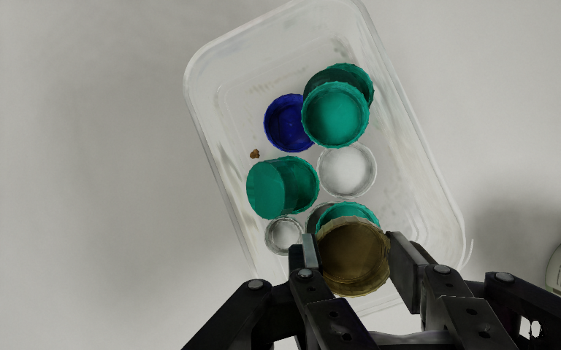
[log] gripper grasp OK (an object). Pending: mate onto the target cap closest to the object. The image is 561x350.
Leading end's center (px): (348, 250)
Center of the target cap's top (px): (348, 234)
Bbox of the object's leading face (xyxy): [310, 214, 386, 284]
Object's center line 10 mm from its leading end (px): (352, 259)
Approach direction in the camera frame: [0.14, 0.03, 0.99]
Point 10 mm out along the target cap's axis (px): (349, 237)
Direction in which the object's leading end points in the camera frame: [0.02, -0.21, 0.98]
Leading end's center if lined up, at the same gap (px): (353, 244)
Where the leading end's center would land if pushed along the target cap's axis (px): (344, 239)
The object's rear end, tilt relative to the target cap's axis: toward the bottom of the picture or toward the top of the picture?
Down
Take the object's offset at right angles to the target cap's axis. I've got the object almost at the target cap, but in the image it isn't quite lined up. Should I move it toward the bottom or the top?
top
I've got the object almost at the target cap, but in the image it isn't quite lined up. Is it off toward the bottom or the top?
bottom
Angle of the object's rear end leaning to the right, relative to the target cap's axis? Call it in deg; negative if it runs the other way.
7
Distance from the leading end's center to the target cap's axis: 4.1 mm
